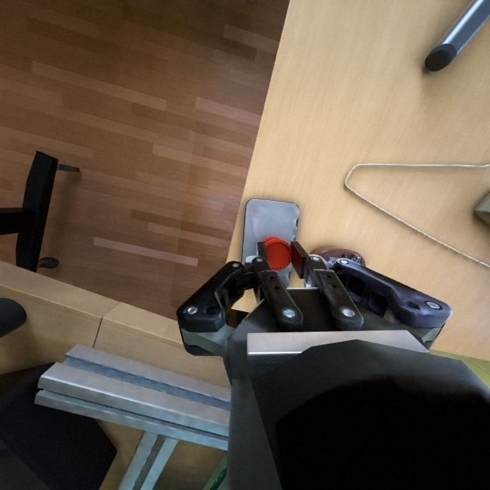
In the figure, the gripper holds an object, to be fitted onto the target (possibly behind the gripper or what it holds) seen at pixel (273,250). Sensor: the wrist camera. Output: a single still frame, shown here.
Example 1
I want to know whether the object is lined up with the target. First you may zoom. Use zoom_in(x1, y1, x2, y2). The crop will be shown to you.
zoom_in(220, 190, 320, 290)
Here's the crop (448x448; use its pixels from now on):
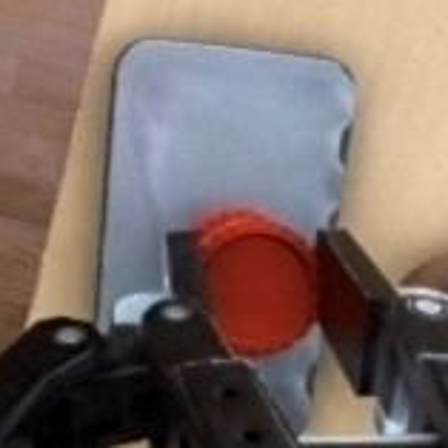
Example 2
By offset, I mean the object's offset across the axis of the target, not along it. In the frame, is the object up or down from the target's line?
It's up from the line in the frame.
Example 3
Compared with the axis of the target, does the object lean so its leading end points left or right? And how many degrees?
3° right
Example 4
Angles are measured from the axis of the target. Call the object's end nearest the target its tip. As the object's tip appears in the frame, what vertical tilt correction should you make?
Tip tilted up
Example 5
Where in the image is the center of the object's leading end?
(250, 285)
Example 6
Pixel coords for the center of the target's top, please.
(238, 270)
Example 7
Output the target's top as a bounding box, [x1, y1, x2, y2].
[178, 210, 299, 328]
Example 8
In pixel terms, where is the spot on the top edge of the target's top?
(241, 210)
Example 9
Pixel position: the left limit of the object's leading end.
(183, 285)
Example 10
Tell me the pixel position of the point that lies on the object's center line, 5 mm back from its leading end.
(254, 288)
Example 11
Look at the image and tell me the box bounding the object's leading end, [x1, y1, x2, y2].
[183, 218, 318, 351]
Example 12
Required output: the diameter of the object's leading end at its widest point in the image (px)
136
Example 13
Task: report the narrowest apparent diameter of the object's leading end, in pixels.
132
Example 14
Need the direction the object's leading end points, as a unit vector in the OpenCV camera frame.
[0.02, -0.09, 1.00]
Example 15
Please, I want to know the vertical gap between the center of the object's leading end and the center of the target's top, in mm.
18.2
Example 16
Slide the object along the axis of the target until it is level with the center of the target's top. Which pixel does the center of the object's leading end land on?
(235, 265)
